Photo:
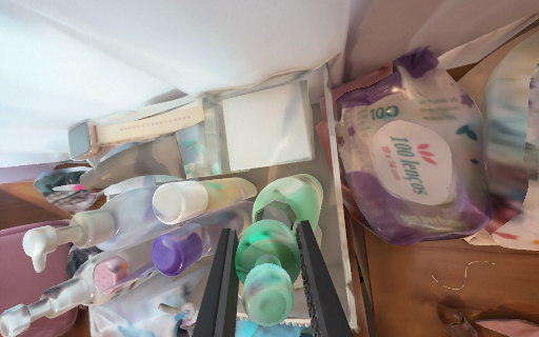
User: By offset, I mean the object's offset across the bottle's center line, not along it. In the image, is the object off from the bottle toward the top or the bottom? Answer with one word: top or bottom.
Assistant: bottom
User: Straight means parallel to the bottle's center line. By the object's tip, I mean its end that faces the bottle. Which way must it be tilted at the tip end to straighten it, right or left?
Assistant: right
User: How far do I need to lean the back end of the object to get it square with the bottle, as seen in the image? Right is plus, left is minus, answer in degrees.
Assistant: -17°
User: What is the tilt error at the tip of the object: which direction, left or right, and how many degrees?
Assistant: Left, 17°
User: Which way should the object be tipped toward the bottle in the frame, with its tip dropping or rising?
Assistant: dropping
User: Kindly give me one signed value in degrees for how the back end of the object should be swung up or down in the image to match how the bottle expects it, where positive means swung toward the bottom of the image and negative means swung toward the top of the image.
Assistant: -6°
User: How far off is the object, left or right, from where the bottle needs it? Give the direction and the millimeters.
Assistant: 1 mm right
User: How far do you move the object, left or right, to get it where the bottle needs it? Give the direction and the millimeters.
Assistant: 1 mm left
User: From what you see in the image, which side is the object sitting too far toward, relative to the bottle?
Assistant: The right
